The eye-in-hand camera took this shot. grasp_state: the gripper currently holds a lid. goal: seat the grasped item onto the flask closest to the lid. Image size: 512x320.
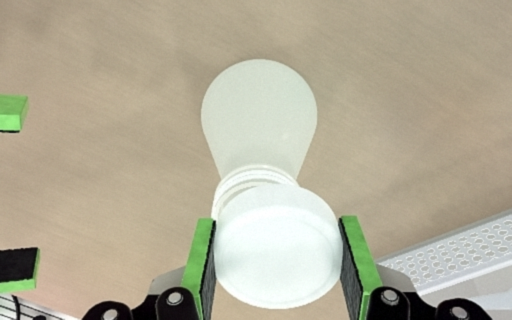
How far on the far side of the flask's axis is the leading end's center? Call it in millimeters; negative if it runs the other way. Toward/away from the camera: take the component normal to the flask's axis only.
-6
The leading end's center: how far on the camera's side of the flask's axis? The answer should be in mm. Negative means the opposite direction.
6
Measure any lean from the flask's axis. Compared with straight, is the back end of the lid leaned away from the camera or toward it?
Away from the camera
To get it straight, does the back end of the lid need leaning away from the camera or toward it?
Toward the camera
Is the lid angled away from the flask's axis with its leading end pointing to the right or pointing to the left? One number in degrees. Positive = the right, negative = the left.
0.6
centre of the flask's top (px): [258, 221]
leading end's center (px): [276, 234]
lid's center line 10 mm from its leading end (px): [277, 249]
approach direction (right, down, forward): [0.01, -0.44, 0.90]
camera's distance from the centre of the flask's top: 18.9 cm
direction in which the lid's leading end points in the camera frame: [0.02, -0.46, 0.89]
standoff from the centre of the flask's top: 19 mm
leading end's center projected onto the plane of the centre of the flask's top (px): [275, 211]
